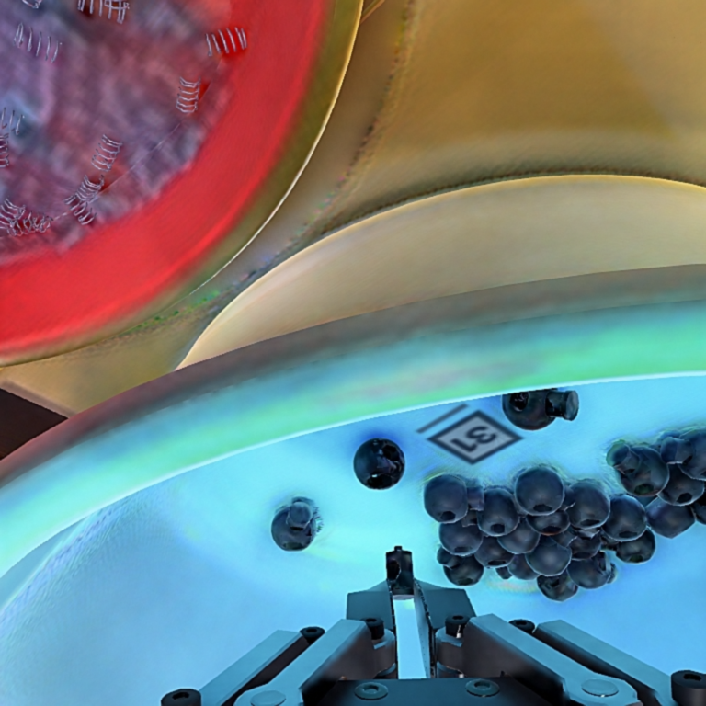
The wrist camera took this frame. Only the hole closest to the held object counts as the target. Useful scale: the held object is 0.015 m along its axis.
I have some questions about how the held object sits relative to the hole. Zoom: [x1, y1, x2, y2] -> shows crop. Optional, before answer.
[300, 420, 500, 620]
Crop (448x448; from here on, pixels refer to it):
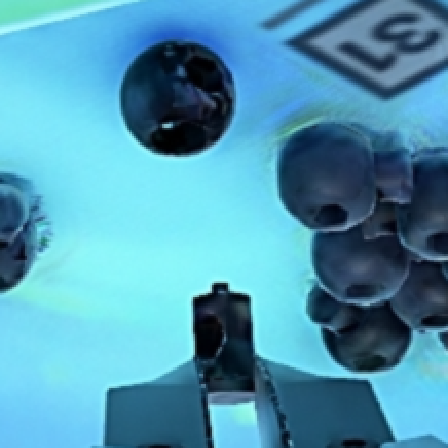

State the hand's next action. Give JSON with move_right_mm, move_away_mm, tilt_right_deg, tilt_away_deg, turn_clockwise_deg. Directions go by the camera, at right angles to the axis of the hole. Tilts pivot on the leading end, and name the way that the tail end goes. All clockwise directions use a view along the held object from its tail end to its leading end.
{"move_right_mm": -4.6, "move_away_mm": 3.7, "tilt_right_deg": 0, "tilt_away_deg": -12, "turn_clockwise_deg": 0}

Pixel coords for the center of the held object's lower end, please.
(220, 284)

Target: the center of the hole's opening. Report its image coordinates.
(179, 137)

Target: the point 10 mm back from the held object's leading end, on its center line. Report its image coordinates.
(224, 357)

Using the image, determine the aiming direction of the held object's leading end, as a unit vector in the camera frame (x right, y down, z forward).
[-0.03, -0.87, 0.49]

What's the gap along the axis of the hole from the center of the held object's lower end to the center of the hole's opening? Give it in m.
0.026 m

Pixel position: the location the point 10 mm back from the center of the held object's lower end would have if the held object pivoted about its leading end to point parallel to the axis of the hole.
(224, 352)

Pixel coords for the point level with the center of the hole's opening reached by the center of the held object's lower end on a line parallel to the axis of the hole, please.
(209, 123)
